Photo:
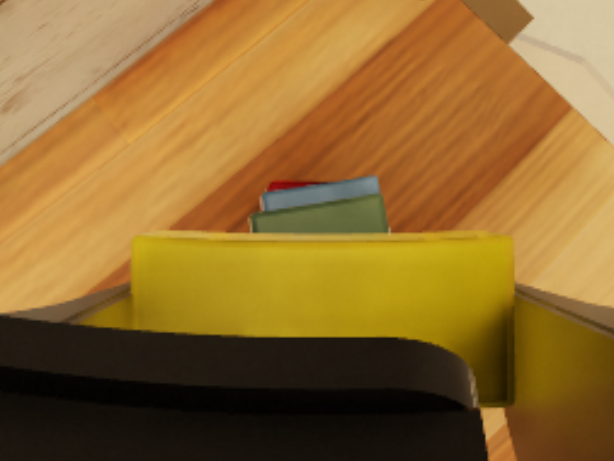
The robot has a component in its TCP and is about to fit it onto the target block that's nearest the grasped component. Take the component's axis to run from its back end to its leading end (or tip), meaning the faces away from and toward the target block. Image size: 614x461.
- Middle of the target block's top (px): [328, 267]
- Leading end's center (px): [320, 308]
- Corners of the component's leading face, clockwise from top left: [158, 229], [482, 229], [484, 376], [156, 376]
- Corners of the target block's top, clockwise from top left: [250, 213], [382, 192], [406, 318], [272, 342]
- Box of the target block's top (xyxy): [250, 192, 406, 342]
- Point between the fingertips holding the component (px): [317, 304]
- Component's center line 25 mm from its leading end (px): [322, 327]
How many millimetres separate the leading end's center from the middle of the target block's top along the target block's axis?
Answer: Hard to tell when looking along the axis: probably 15 to 37 mm. A side view would settle it.
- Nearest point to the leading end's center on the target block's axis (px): [343, 273]
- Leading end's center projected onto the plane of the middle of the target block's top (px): [309, 298]
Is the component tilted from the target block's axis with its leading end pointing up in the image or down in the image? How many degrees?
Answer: Up, 2 degrees
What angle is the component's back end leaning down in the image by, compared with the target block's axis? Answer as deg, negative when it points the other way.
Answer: 2
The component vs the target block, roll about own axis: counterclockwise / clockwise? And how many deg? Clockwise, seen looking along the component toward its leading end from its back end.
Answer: Clockwise, 10 degrees
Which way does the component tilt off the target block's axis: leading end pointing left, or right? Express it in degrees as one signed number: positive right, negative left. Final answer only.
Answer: 4
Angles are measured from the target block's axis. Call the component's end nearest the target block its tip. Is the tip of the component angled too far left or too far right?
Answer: Too far right
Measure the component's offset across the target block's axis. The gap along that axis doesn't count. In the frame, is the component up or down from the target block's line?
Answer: It's down from the line in the frame.
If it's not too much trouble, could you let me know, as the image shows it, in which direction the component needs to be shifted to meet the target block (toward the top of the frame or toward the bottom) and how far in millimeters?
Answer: Toward the top of the frame, 6.8 mm
